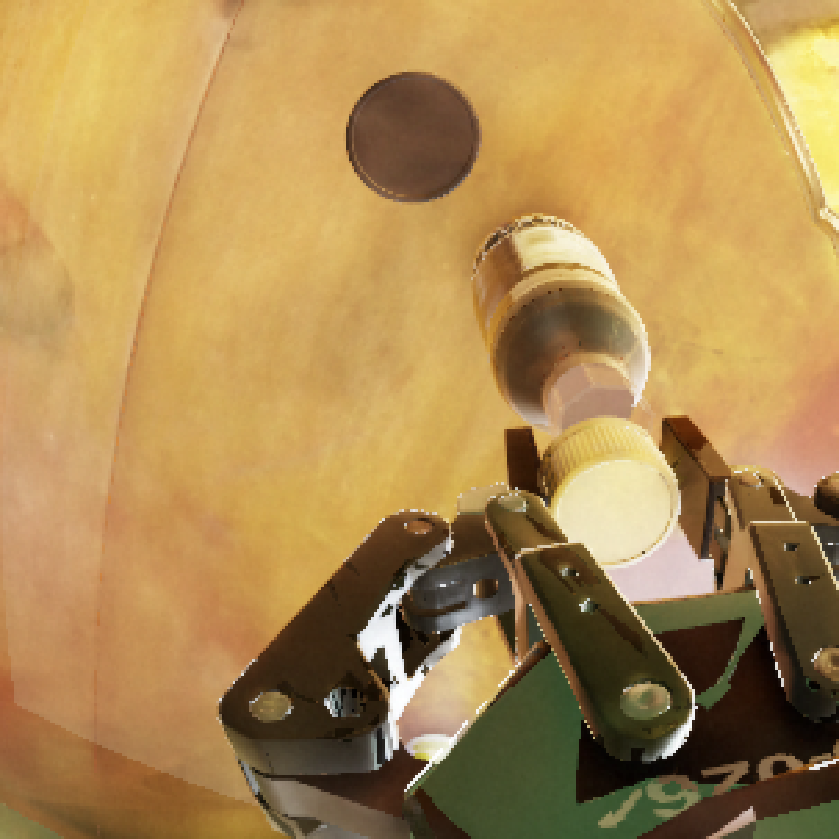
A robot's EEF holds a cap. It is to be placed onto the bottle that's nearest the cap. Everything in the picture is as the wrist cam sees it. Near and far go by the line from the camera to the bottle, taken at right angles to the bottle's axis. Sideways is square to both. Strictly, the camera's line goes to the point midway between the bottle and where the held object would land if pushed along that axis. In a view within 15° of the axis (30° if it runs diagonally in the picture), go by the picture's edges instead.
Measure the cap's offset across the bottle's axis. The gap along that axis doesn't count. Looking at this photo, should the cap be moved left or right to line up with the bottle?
It should be moved right.
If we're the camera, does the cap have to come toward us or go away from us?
toward us
